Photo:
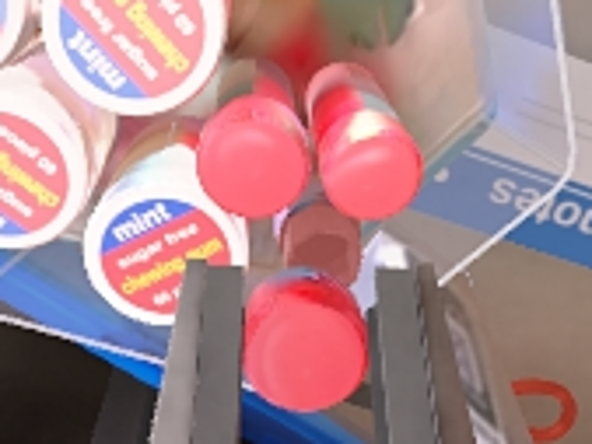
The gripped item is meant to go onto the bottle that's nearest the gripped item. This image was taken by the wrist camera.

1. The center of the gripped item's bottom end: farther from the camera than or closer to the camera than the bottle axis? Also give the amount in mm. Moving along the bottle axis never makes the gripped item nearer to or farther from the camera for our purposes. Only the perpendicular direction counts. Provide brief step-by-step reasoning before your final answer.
Leading end at [302, 323], bottle at [324, 263]
Gap along the axis ≈ 41.2 mm
Pushed straight on, it lands at [294, 246]
Its miss has a component of 20.2 px closer to the camera
Scale that way ≈ 2.98 px/mm
Offset = 20.2 / 2.98 = 6.8 mm
Final answer: 6.8 mm closer
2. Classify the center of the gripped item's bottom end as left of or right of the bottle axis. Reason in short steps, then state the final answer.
Leading end at [302, 323], bottle at [324, 263]
Gap along the axis ≈ 41.2 mm
Pushed straight on, it lands at [294, 246]
Its miss has a component of 27.2 px left
Scale that way ≈ 3.37 px/mm
Offset = 27.2 / 3.37 = 8.1 mm
Final answer: Left
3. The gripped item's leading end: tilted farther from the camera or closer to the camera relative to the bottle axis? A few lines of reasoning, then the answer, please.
Leading end at [302, 323]
20 mm back along its center line: [306, 358]
If it were straight, that would be at [307, 373]
The difference has a component of 13.8 px closer to the camera
At about 3.8 px/mm, that's 13.8 / 3.8 = 3.6 mm
Its tail end leans asin(3.6 / 20) = 10° that way, so its leading end points farther from the camera
Final answer: Farther
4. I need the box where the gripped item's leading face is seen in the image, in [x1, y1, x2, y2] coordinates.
[243, 267, 361, 377]
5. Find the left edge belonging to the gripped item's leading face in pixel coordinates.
[243, 331]
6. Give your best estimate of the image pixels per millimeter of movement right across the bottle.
3.4
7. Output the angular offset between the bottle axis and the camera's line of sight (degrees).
28
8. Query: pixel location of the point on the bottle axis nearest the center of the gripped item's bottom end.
[338, 341]
